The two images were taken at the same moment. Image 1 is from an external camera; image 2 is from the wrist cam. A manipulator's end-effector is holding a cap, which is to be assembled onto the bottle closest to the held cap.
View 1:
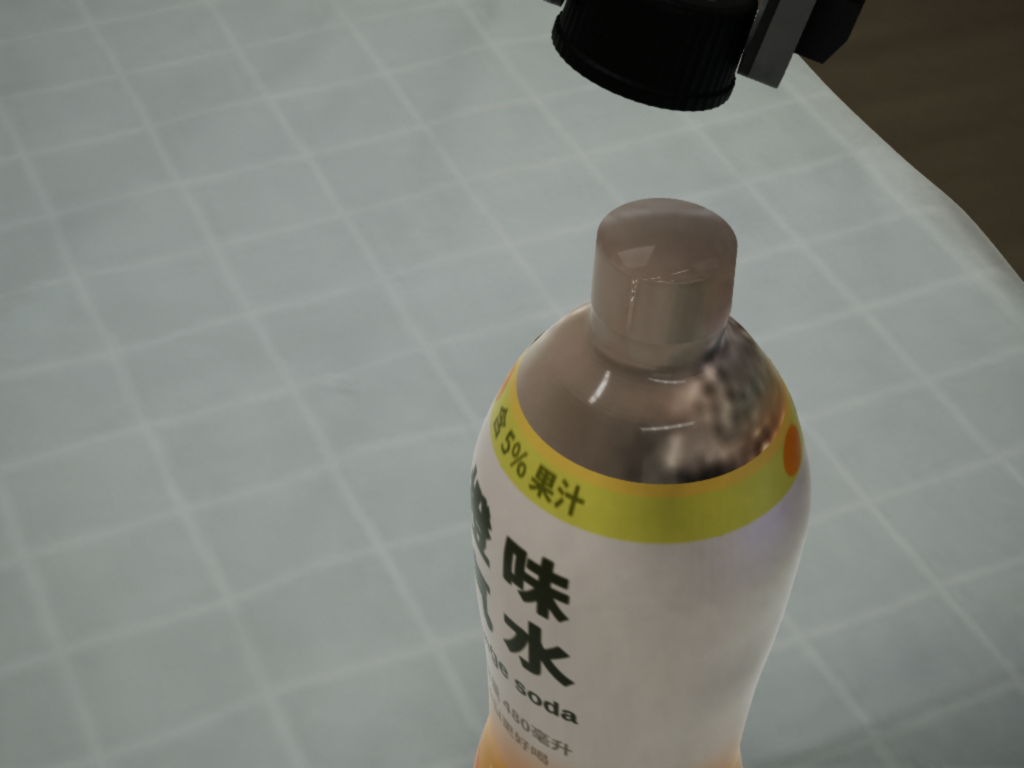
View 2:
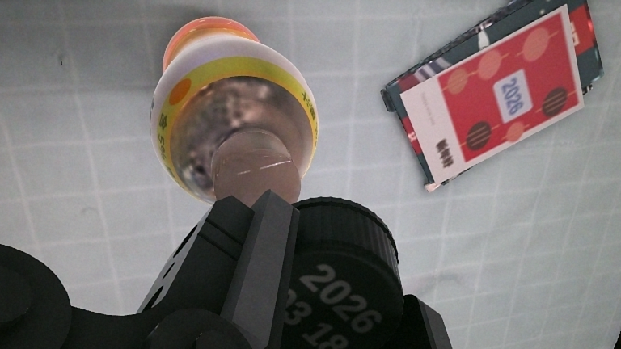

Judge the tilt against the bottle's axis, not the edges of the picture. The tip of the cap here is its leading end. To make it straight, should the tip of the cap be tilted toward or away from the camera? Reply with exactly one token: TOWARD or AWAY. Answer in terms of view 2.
TOWARD
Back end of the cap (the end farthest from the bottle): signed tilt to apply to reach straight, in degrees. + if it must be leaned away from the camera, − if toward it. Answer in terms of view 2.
5°
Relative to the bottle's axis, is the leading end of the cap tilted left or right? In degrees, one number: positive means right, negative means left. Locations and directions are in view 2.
15
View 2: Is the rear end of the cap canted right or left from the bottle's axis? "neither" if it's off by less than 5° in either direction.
Left
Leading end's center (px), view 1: (641, 63)
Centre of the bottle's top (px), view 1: (667, 239)
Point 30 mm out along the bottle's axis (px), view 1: (684, 96)
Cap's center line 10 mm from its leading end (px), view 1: (661, 7)
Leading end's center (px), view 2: (326, 258)
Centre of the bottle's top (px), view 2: (259, 188)
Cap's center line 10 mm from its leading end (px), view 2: (325, 288)
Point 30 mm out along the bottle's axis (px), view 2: (277, 244)
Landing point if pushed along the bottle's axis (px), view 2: (290, 184)
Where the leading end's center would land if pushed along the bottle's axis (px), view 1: (622, 253)
